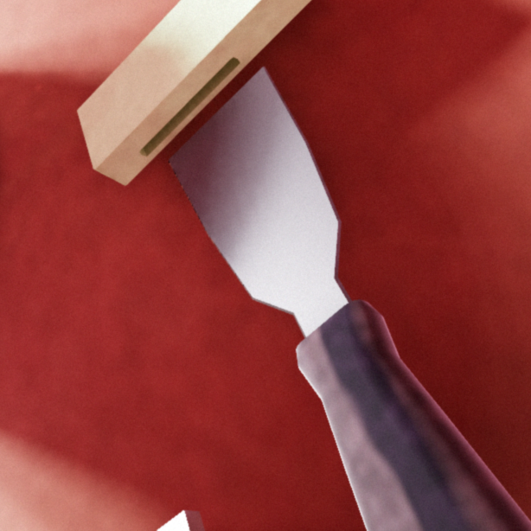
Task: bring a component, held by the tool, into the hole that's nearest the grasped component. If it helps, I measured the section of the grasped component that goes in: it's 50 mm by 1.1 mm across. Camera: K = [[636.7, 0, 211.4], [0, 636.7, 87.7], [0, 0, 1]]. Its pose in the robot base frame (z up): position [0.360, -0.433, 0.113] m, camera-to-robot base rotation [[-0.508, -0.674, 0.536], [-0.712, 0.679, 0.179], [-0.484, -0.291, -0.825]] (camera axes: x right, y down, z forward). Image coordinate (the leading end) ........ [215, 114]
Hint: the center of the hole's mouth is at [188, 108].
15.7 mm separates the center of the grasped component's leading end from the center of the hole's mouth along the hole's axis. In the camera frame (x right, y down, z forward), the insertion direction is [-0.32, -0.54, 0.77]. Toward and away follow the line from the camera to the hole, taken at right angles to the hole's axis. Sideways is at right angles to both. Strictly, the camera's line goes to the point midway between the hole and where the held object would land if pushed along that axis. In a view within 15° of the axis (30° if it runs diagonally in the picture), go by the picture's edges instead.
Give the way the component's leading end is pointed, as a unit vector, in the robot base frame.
[0.95, -0.01, -0.32]
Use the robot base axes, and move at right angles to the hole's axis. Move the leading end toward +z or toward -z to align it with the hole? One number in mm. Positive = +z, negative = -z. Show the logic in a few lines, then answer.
Move to the right ≈ -7.5 mm, along [-0.11, -0.94, -0.31]
Move further from the camera ≈ 4.4 mm, along [-0.31, 0.33, -0.89]
z: -7.5 × -0.31 + 4.4 × -0.89 = -1.6 mm
Answer: -1.6
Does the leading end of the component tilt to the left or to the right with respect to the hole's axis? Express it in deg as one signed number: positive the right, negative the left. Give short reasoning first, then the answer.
Leading end at [215, 114]
50 mm back along its center line: [269, 212]
If it were straight, that would be at [270, 211]
The difference has a component of 1.5 px to the left
At about 3.35 px/mm, that's 1.5 / 3.35 = 0.4 mm
Its back end leans asin(0.4 / 50) = 0° that way
Answer: 0
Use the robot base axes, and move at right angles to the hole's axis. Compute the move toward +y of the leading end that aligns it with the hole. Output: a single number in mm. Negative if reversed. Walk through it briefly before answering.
Move to the right ≈ -7.5 mm, along [-0.11, -0.94, -0.31]
Move further from the camera ≈ 4.4 mm, along [-0.31, 0.33, -0.89]
y: -7.5 × -0.94 + 4.4 × 0.33 = 8.5 mm
Answer: 8.5
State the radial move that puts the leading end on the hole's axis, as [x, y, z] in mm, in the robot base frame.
[-0.5, 8.5, -1.6]
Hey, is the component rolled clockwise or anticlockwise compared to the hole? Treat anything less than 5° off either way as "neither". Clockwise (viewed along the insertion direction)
neither
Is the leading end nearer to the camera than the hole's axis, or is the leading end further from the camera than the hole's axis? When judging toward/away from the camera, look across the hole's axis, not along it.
nearer
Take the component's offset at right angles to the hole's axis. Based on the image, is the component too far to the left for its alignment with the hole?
No
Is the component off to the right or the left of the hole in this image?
The right
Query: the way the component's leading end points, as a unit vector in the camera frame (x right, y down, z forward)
[-0.32, -0.55, 0.77]
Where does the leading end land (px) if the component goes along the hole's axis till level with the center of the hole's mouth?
[201, 90]
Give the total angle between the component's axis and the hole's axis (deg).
1
